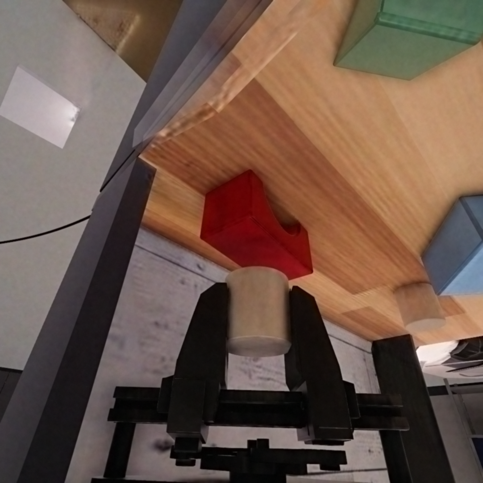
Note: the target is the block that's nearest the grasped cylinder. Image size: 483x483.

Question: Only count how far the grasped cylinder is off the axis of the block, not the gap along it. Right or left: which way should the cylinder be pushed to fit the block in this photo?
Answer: It should be pushed to the right.
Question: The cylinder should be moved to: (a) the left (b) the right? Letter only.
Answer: b
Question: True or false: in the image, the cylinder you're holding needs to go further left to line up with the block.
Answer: False
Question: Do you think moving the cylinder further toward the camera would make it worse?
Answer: Yes
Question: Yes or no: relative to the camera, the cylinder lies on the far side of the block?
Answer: No
